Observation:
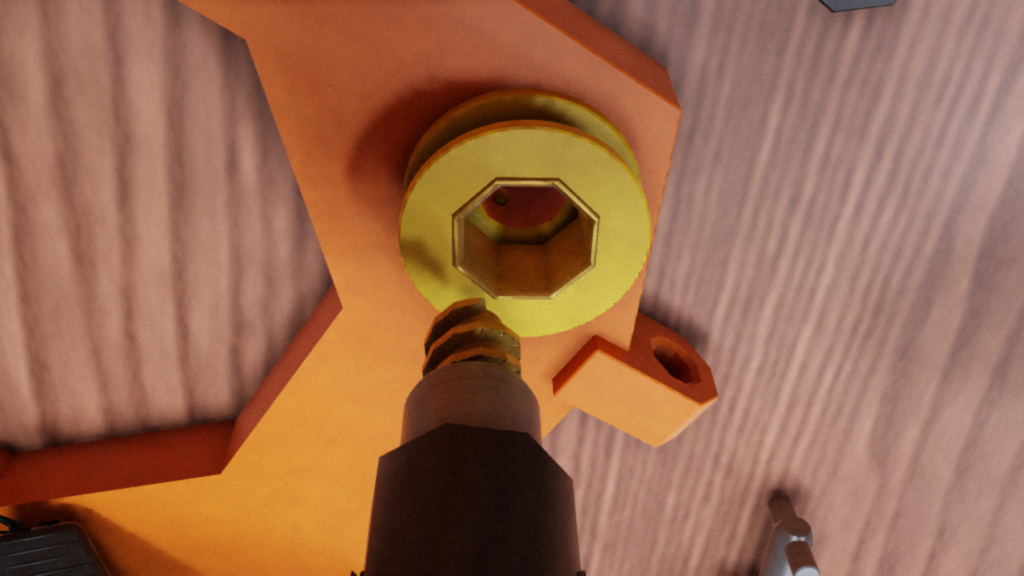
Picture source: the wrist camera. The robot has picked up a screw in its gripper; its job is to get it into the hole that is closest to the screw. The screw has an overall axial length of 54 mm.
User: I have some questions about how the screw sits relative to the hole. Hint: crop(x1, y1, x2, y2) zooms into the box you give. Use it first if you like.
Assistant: crop(290, 76, 790, 576)
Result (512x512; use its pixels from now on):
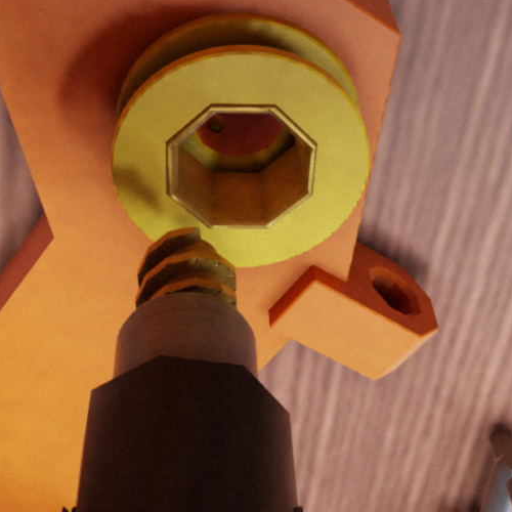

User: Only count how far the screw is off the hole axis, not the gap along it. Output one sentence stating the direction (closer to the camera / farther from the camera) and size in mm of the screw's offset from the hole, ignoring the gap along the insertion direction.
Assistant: The screw is 6.5 mm farther from the camera.

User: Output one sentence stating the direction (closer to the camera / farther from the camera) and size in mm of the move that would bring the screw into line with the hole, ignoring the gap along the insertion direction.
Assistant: Move it 6.5 mm closer to the camera.

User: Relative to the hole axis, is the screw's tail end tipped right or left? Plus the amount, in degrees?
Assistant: 0°

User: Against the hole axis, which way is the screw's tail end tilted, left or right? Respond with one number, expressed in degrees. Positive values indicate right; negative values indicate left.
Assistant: 0

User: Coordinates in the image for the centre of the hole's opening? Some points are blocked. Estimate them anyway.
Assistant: (240,170)

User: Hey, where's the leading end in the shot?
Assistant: (187,260)

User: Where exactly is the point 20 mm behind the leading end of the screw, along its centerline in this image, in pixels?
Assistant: (185,374)

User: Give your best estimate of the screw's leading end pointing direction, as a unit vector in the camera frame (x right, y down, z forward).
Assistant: [-0.02, -0.60, 0.80]

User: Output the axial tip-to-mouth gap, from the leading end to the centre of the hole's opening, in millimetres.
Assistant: 10.3

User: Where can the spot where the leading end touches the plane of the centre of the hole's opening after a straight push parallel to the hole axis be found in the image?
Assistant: (188,212)

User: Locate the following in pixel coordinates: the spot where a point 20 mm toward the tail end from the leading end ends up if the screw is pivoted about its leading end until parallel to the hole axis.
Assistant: (187,373)
